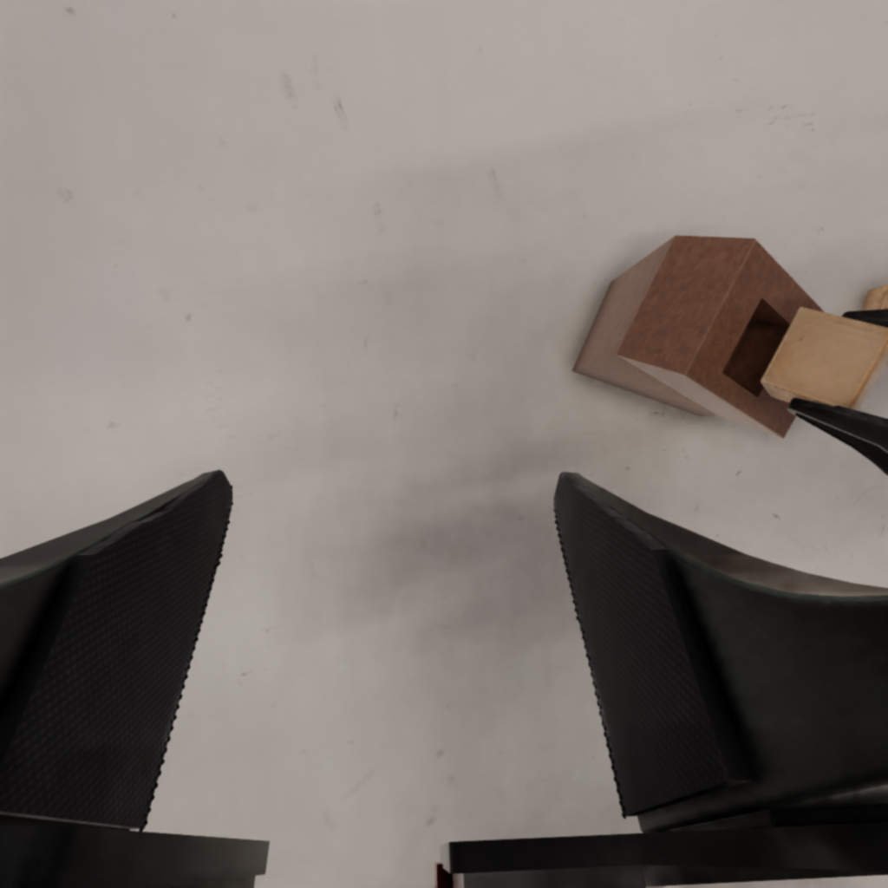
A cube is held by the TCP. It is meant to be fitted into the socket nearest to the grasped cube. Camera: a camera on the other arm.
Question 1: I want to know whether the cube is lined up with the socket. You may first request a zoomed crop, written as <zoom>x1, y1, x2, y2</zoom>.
<zoom>598, 200, 888, 490</zoom>
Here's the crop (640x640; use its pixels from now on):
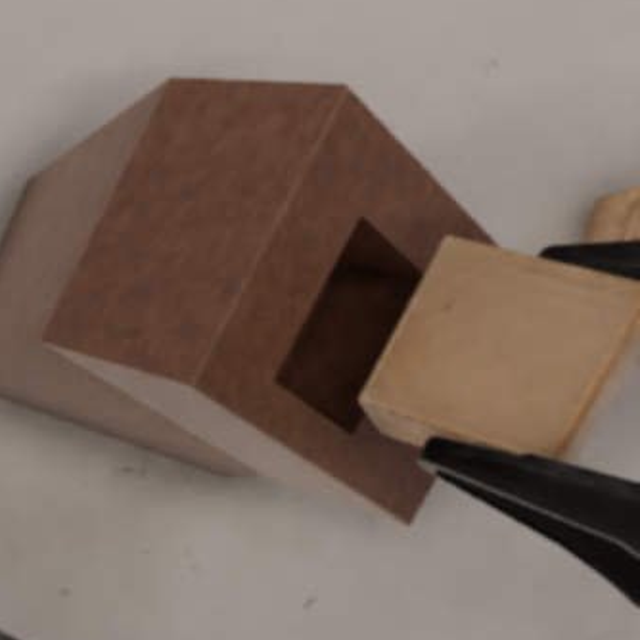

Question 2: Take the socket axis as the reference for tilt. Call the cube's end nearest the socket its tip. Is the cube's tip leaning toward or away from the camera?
It's leaning toward the camera.

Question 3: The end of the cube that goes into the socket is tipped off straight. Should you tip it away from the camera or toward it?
away

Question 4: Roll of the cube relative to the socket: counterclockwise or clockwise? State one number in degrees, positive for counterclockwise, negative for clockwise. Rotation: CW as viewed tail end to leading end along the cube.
2

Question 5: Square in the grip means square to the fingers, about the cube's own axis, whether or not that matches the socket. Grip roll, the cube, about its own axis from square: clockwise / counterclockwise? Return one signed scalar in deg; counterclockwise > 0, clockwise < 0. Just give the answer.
1

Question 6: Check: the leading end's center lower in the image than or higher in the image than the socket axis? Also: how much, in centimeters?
0.05 cm higher

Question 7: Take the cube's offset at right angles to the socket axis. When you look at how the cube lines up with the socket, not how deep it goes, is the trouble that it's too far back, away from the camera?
No

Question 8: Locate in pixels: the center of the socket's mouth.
x=356, y=331

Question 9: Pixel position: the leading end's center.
x=409, y=339

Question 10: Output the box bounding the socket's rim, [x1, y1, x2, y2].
[272, 215, 435, 436]

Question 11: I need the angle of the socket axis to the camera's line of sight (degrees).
59

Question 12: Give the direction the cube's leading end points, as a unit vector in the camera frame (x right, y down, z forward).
[-0.69, -0.41, 0.59]

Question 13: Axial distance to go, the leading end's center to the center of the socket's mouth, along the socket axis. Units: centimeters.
1.10 cm

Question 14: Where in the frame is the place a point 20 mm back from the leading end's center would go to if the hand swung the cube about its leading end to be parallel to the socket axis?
x=527, y=365

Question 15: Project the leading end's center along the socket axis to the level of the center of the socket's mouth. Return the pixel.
x=351, y=327

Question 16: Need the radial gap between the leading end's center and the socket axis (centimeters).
0.20
